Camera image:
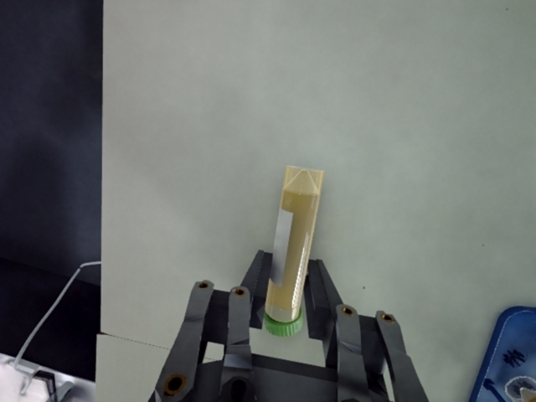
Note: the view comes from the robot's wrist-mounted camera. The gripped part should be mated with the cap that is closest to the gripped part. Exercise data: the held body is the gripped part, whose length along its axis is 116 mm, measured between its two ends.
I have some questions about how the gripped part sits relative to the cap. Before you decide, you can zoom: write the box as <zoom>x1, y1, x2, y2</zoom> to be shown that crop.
<zoom>140, 140, 370, 370</zoom>
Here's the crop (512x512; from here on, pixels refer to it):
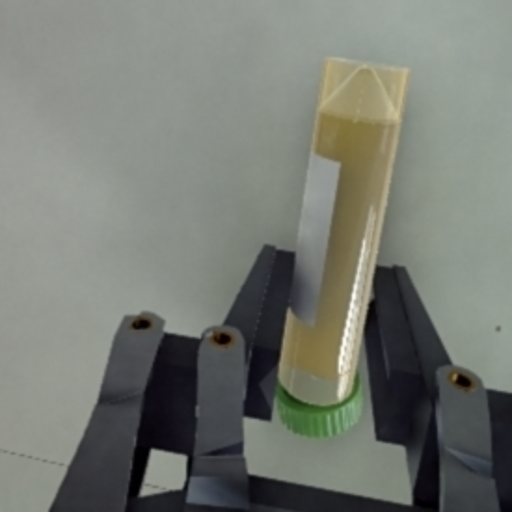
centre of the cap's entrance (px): (316, 380)
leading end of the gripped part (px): (315, 378)
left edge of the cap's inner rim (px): (281, 384)
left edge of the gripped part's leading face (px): (278, 374)
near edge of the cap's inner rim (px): (319, 407)
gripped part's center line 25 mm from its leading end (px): (325, 317)
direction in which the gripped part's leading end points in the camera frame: [-0.13, 0.97, 0.21]
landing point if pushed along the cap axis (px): (317, 402)
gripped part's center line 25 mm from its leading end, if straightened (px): (308, 316)
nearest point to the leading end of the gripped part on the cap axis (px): (314, 357)
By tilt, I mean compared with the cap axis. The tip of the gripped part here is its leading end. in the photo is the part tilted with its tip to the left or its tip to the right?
left
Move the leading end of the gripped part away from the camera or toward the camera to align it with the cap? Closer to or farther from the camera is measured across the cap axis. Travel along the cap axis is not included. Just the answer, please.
away
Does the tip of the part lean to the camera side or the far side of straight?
It leans to the far side, by 1.9°.
